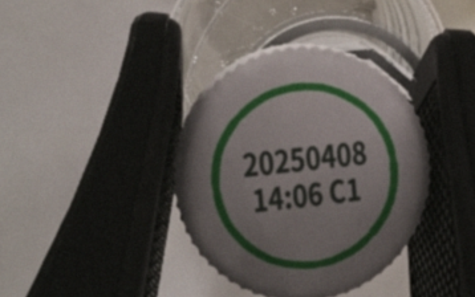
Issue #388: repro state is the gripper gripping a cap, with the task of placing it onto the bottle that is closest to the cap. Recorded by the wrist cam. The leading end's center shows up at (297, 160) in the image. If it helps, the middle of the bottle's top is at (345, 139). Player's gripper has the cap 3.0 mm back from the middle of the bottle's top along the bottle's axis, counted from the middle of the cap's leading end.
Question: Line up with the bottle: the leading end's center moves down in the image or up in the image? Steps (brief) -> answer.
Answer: Leading end at (297, 160), bottle at (345, 139)
Gap along the axis ≈ 3.0 mm
Pushed straight on, it lands at (296, 155)
Its miss has a component of 15.2 px down in the image
Scale that way ≈ 7.24 px/mm
Offset = 15.2 / 7.24 = 2.1 mm
=> Up
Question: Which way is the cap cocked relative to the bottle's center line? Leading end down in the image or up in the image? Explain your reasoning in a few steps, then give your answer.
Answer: Leading end at (297, 160)
10 mm back along its center line: (303, 171)
If it were straight, that would be at (303, 177)
The difference has a component of 6.8 px up in the image
At about 8.01 px/mm, that's 6.8 / 8.01 = 0.8 mm
Its back end leans asin(0.8 / 10) = 5° that way, so its leading end points down in the image
=> Down
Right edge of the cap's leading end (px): (413, 156)
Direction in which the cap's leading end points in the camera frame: [-0.17, -0.01, 0.99]
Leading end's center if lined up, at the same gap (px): (348, 143)
